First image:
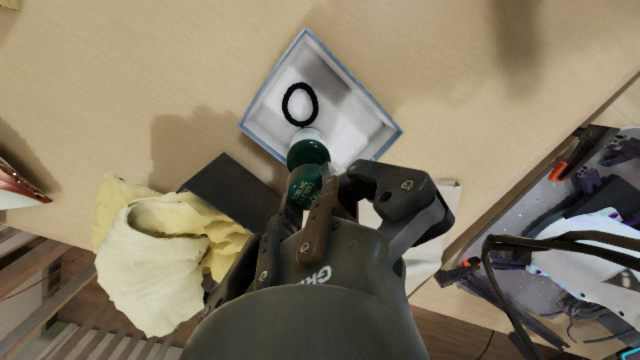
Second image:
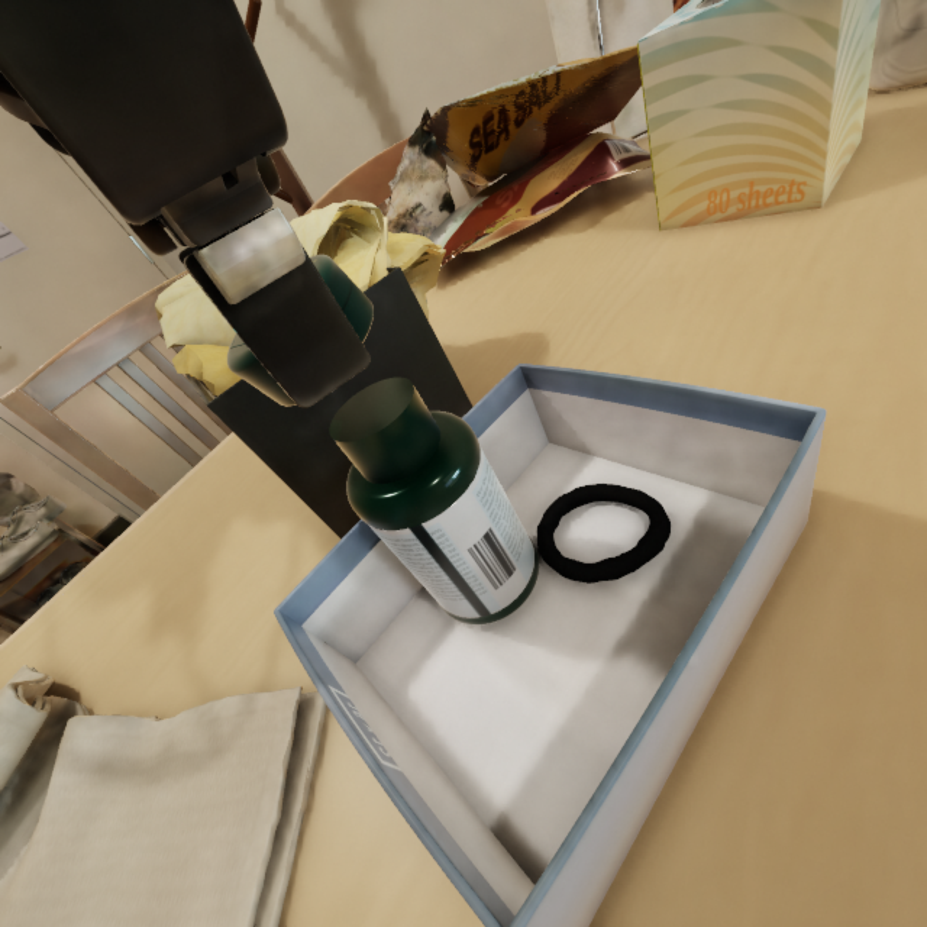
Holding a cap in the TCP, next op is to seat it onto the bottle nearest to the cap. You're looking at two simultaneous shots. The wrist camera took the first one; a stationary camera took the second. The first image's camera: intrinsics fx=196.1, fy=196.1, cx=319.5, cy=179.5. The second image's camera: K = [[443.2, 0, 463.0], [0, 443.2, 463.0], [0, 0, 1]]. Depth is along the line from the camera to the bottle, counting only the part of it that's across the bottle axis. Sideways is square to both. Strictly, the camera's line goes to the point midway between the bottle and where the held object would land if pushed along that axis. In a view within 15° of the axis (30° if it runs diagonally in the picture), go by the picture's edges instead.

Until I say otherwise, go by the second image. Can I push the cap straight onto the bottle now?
No. Swing the cap's back end 14° right, pivoting on its leading end. Shift the cap 1.6 mm right and 1.0 mm closer to the camera. Then slide it straight on.
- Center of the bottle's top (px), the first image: x=308, y=170
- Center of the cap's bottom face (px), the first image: x=308, y=182
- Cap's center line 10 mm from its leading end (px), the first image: x=310, y=188
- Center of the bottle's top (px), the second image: x=371, y=408
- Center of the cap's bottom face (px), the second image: x=324, y=352
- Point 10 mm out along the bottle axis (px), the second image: x=353, y=383
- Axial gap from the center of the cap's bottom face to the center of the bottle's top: 22.4 mm
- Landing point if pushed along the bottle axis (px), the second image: x=366, y=409
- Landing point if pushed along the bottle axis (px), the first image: x=308, y=172
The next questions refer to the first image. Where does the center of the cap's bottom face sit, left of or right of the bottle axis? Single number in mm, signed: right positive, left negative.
0.1
